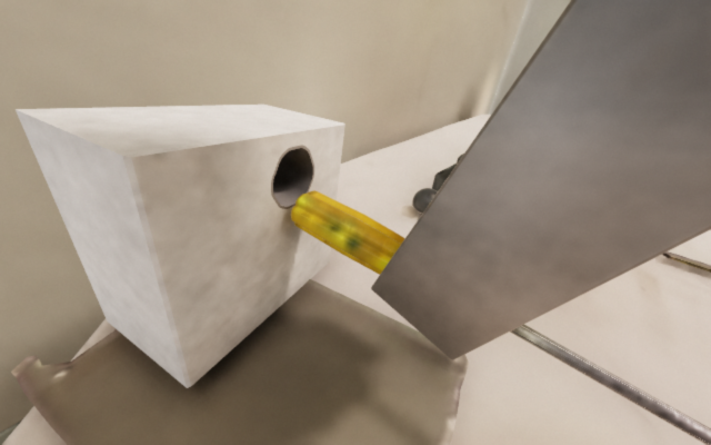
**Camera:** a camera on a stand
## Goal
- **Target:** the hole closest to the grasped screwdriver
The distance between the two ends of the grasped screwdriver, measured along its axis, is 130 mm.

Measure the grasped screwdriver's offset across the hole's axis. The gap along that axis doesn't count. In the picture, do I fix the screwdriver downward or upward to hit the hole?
Fix it upward in the picture.

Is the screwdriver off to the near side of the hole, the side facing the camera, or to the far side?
far

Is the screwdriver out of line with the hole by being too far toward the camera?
No

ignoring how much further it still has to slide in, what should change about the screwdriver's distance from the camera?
make it closer

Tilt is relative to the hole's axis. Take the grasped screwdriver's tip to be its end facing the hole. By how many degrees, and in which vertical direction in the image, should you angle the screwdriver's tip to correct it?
7° down

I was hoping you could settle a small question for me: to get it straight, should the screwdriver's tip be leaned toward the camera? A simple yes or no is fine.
Yes

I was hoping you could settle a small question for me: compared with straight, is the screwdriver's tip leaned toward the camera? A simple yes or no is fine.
No

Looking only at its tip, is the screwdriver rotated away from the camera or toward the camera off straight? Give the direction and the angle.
Away from the camera, 4°
